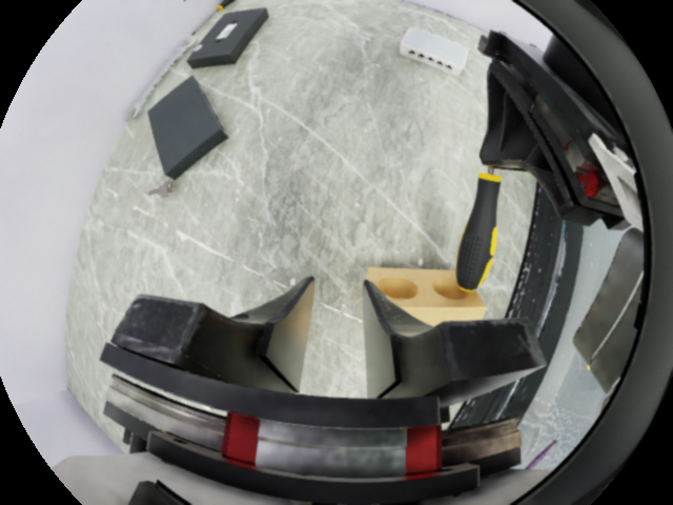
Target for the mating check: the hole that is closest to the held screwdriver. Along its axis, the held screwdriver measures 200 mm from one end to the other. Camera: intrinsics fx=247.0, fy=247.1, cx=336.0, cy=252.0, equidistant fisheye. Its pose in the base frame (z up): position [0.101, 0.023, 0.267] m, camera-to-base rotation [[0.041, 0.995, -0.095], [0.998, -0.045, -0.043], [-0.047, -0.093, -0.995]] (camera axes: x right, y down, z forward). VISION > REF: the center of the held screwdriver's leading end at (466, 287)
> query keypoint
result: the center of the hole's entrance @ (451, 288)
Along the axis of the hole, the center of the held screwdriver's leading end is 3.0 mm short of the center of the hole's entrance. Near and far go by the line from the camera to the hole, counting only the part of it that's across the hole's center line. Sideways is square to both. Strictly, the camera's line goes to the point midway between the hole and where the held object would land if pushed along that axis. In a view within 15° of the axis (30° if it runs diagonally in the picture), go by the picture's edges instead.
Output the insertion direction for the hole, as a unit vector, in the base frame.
[0.85, -0.07, -0.52]

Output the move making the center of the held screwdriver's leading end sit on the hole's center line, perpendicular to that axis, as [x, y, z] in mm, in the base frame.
[-2.7, -14.0, -2.4]

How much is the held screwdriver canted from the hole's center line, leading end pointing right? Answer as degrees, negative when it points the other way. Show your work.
Leading end at (466, 287)
50 mm back along its center line: (479, 235)
If it were straight, that would be at (481, 236)
The difference has a component of 1.2 px left
At about 1.16 px/mm, that's 1.2 / 1.16 = 1.0 mm
Its rear end leans asin(1.0 / 50) = 1° that way, so its leading end points right
=> 1
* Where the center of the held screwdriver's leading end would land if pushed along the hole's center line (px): (465, 290)
